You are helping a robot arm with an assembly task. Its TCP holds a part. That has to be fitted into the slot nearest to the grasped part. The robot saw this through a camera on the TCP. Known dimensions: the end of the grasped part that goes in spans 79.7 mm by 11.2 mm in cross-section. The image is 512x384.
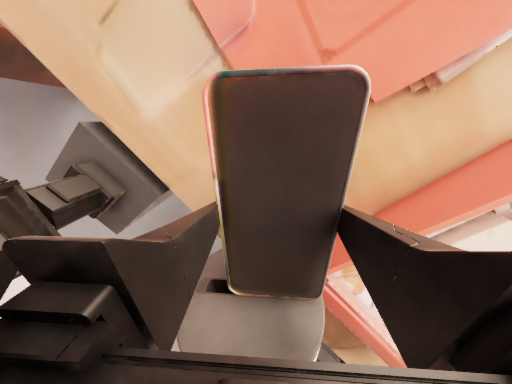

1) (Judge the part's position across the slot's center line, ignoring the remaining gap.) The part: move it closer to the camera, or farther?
Farther
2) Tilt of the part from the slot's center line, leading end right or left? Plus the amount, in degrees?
1° left
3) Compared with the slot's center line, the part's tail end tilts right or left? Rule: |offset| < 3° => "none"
none
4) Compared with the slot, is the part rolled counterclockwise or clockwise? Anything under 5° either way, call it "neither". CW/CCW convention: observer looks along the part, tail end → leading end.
neither
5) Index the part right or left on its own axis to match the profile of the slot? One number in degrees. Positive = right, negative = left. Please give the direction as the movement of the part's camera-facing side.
-1
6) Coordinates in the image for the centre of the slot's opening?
(250, 288)
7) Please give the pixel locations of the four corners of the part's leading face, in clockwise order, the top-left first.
(237, 284), (311, 289), (314, 301), (235, 296)
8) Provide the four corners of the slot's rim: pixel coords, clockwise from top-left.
(210, 278), (295, 284), (297, 298), (205, 292)
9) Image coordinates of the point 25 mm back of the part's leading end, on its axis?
(274, 272)
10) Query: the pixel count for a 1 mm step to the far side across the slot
1.1
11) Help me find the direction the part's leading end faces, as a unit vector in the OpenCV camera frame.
[0.02, 0.92, 0.40]
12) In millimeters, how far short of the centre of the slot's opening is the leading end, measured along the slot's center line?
0.4 mm
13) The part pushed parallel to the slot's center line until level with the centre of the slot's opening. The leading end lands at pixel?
(273, 293)
